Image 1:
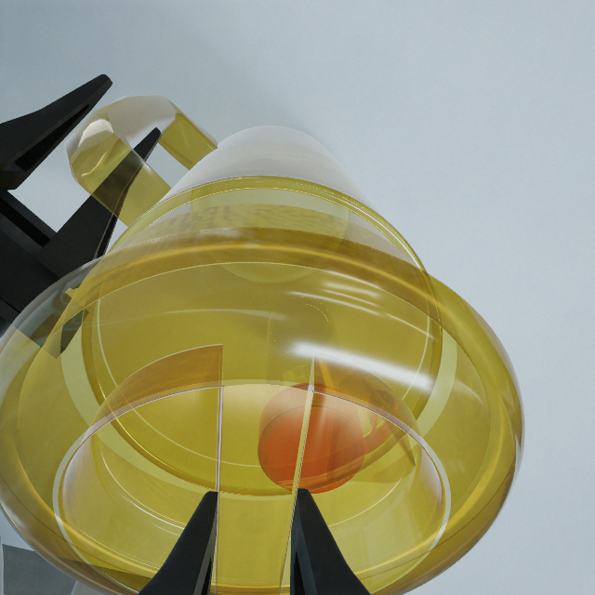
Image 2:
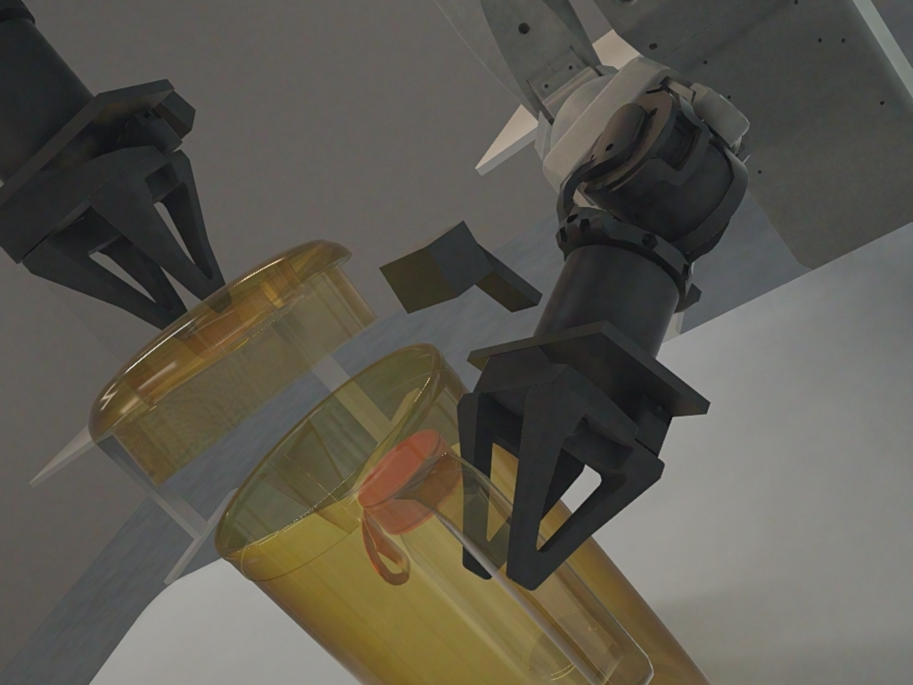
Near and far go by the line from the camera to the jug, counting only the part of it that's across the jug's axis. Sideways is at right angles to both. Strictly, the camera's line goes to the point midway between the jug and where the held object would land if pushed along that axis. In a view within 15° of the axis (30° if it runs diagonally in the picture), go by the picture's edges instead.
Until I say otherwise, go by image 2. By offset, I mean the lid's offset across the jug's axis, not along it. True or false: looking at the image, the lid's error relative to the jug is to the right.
False
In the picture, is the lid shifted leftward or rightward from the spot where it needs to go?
It's shifted leftward.
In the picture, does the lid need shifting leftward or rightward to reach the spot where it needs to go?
It needs shifting rightward.
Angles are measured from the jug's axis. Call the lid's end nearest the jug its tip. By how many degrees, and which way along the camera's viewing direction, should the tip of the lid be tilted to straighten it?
10° away from the camera
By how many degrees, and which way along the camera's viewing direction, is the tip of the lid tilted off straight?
10° toward the camera
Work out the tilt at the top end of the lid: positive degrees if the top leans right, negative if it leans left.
+5°
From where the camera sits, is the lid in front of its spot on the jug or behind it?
in front
